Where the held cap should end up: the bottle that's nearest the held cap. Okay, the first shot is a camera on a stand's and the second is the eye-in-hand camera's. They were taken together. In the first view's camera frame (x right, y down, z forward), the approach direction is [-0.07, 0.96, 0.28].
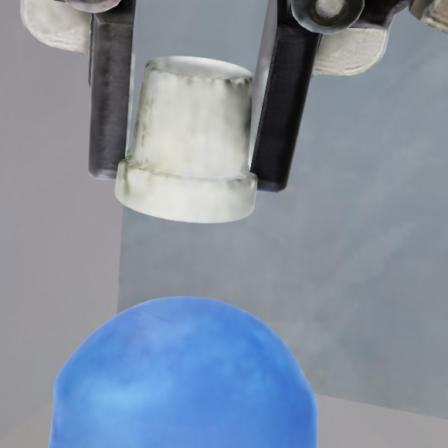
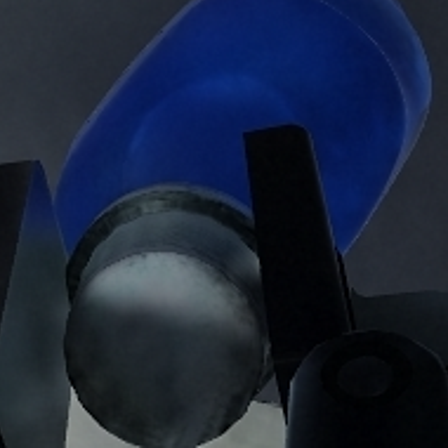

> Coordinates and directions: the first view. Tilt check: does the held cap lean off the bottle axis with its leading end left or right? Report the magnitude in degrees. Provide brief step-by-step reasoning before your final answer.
Leading end at (184, 201)
20 mm back along its center line: (196, 94)
If it were straight, that would be at (190, 92)
The difference has a component of 6.1 px right
At about 5.63 px/mm, that's 6.1 / 5.63 = 1.1 mm
Its rear end leans asin(1.1 / 20) = 3° that way, so its leading end points left
So: left, 3°

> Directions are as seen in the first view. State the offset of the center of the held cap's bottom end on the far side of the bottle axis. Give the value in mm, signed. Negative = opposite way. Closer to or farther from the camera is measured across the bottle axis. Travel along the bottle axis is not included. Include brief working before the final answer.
Leading end at (184, 201), bottle at (182, 303)
Gap along the axis ≈ 21.8 mm
Pushed straight on, it lands at (177, 315)
Its miss has a component of 12.1 px toward the camera
Scale that way ≈ 1.71 px/mm
Offset = 12.1 / 1.71 = 7.1 mm
So: -7.1

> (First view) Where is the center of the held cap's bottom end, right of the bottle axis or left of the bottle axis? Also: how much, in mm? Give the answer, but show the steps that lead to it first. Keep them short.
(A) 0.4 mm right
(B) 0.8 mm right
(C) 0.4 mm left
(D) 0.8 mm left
Leading end at (184, 201), bottle at (182, 303)
Gap along the axis ≈ 21.8 mm
Pushed straight on, it lands at (177, 315)
Its miss has a component of 4.2 px left
Scale that way ≈ 5.32 px/mm
Offset = 4.2 / 5.32 = 0.8 mm
So: D

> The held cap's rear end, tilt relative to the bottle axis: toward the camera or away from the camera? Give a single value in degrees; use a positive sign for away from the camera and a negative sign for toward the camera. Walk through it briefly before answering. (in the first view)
Leading end at (184, 201)
20 mm back along its center line: (196, 94)
If it were straight, that would be at (190, 92)
The difference has a component of 0.7 px toward the camera
At about 1.01 px/mm, that's 0.7 / 1.01 = 0.7 mm
Its rear end leans asin(0.7 / 20) = 2° that way, so its leading end points away from the camera
So: -2

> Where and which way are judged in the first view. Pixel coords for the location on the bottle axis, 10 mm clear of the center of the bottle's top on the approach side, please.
(185, 253)

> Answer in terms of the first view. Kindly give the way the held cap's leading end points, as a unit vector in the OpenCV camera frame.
[-0.12, 0.94, 0.31]

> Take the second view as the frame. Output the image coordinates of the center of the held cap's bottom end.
(179, 293)

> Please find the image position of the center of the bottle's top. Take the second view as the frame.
(198, 203)

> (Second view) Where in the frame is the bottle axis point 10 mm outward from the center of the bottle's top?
(189, 214)

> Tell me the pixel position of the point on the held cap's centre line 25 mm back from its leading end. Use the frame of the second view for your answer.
(162, 353)

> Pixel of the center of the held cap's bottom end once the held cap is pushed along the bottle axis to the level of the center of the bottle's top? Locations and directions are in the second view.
(200, 259)
